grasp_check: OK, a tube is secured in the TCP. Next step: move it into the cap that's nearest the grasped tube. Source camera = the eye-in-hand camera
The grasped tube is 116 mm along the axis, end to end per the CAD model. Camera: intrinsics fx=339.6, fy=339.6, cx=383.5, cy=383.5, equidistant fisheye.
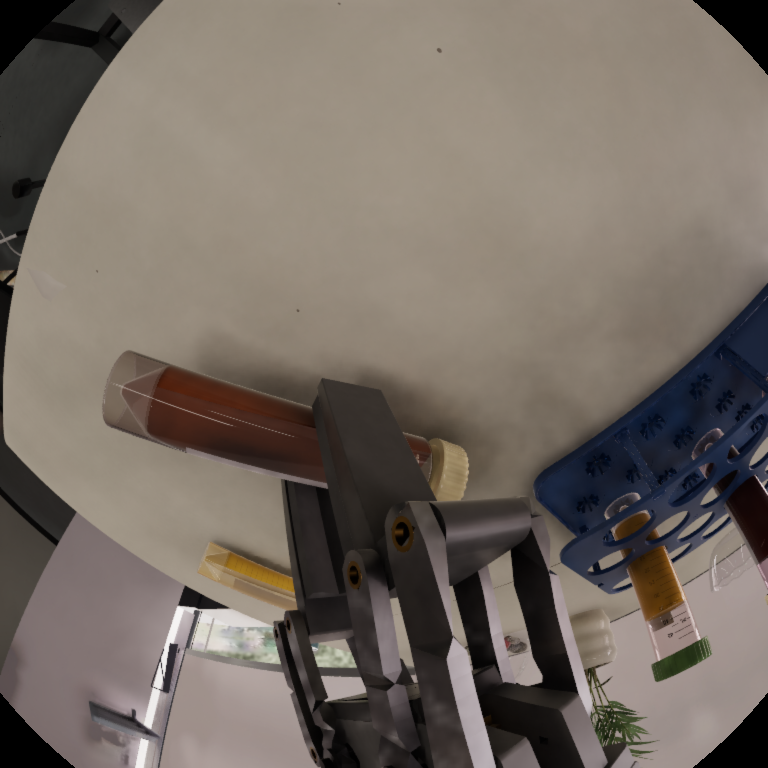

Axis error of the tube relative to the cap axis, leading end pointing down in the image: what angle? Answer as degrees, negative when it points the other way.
-5.4
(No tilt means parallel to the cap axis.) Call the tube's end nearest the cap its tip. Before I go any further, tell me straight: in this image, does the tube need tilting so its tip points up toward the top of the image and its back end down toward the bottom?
No
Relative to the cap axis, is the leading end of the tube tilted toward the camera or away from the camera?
away
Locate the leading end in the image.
(413,469)
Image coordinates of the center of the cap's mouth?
(423,477)
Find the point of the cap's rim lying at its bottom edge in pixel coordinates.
(412,509)
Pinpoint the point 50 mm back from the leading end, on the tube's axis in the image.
(293,442)
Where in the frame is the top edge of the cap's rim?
(433,444)
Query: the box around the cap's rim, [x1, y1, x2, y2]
[408, 445, 440, 510]
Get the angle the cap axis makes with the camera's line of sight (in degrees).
68.2 degrees
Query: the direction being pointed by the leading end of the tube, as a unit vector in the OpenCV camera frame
[0.88, 0.29, 0.38]
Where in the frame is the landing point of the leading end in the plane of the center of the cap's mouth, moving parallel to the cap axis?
(424,473)
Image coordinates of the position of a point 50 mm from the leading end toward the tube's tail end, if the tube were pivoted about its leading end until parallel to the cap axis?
(294,428)
